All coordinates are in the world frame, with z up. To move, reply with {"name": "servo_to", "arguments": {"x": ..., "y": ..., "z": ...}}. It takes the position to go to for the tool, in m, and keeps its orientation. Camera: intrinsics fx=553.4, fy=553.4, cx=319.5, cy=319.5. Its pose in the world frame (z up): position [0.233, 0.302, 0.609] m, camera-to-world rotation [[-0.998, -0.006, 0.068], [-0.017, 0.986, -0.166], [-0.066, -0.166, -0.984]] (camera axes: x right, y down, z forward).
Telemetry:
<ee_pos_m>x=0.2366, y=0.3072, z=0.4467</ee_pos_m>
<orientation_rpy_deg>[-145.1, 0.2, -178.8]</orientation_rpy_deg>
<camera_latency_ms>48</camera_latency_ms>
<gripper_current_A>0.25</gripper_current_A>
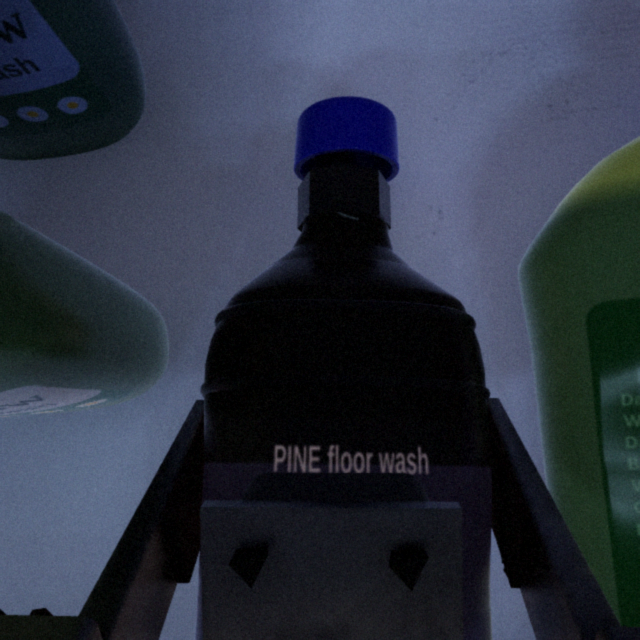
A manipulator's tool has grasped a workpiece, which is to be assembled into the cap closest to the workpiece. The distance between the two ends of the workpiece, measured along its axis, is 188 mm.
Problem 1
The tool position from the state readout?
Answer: x=0.2366, y=0.3072, z=0.4467
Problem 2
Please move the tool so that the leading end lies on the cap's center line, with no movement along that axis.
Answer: {"name": "servo_to", "arguments": {"x": 0.2361, "y": 0.3071, "z": 0.4413}}
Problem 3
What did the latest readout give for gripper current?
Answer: 0.25 A
